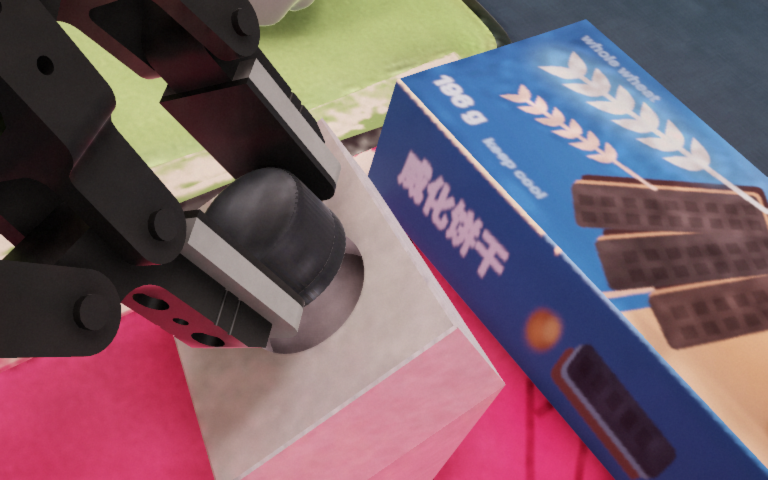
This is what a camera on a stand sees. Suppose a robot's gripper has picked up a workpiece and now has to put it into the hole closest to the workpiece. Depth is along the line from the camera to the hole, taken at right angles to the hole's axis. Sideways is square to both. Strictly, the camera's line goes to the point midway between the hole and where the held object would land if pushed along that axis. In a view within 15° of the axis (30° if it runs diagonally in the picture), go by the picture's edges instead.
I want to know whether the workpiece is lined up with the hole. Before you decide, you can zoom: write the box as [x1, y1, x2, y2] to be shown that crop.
[150, 120, 430, 400]
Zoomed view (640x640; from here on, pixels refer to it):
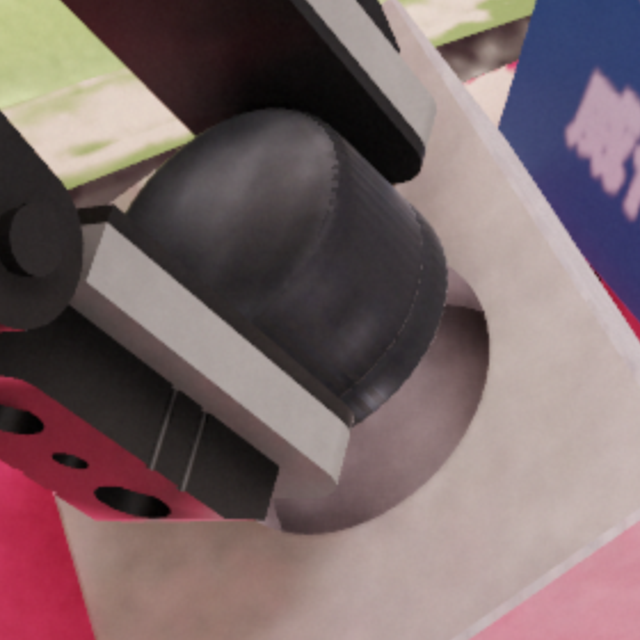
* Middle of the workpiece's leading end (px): (327, 324)
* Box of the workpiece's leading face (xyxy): [211, 203, 451, 454]
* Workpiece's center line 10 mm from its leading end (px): (267, 272)
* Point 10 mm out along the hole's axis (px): (294, 339)
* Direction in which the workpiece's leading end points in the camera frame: [0.48, 0.51, 0.71]
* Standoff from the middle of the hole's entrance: 8.1 mm
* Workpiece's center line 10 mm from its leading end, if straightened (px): (271, 271)
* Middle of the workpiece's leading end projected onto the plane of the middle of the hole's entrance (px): (369, 364)
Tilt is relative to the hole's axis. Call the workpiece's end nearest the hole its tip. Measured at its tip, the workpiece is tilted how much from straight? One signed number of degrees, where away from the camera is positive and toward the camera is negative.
-3°
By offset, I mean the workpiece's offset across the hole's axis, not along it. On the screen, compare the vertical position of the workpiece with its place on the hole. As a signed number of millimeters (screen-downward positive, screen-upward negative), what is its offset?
-3.2 mm
